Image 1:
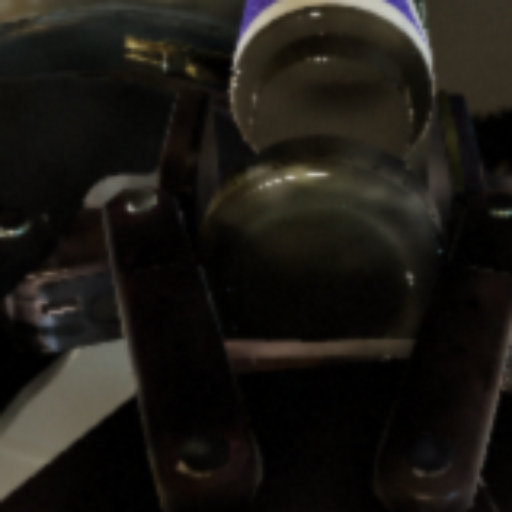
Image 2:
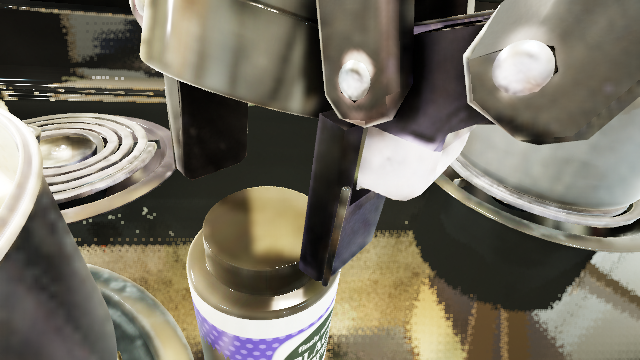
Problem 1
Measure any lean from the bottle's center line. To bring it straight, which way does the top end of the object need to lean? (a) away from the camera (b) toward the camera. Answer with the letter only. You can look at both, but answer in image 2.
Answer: b

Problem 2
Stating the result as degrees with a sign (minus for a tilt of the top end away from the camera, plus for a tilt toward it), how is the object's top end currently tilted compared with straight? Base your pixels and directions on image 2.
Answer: -11.4°

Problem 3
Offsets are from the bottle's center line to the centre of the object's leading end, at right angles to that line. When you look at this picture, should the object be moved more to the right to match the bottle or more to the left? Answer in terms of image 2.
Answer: right

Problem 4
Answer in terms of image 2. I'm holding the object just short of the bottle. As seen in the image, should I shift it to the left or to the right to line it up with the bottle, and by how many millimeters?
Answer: To the right, 2.0 mm

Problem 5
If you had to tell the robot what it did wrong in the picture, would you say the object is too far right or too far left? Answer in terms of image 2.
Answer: I'd say it's too far left.

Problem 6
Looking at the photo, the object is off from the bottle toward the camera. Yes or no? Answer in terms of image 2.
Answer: Yes

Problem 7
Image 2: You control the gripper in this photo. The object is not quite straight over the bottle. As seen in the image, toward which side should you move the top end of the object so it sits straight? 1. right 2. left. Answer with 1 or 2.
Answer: 2

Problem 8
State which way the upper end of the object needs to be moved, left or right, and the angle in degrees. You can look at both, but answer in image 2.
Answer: Left, 13.0 degrees
